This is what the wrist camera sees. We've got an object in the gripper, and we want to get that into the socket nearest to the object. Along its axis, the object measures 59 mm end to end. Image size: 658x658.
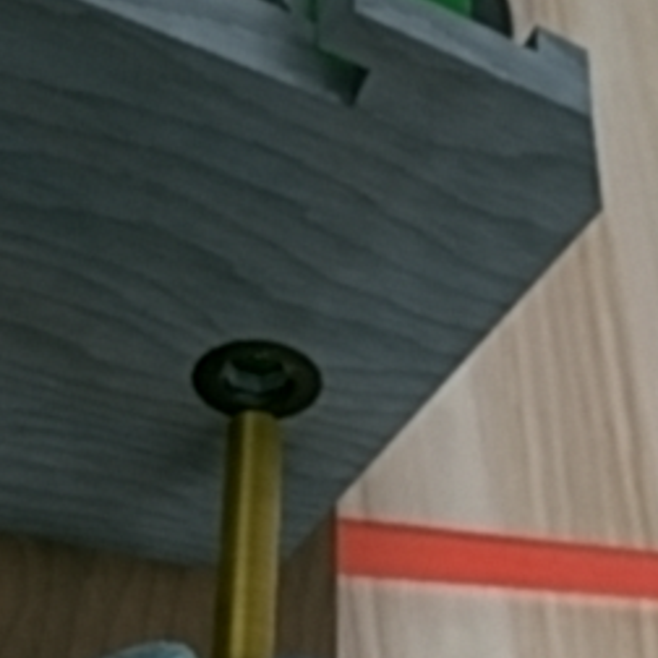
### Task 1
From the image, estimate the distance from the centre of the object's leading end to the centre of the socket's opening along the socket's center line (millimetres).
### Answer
1.1
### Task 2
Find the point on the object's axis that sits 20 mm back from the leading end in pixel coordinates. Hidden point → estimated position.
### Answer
(248, 542)
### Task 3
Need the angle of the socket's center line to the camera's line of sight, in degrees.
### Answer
55
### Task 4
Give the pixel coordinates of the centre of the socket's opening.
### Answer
(257, 382)
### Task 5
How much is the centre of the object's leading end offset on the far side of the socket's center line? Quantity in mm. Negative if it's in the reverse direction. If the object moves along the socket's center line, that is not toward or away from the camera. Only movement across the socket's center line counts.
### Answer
9.3
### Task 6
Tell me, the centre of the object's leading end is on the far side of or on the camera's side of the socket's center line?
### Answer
far side
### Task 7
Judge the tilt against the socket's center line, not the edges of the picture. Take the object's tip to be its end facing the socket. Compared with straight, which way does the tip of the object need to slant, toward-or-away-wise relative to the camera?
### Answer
Toward the camera
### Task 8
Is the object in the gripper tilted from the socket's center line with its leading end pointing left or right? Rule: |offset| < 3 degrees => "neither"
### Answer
neither
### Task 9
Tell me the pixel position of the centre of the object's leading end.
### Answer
(254, 428)
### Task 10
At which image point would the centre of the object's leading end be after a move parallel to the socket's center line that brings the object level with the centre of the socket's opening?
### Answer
(255, 422)
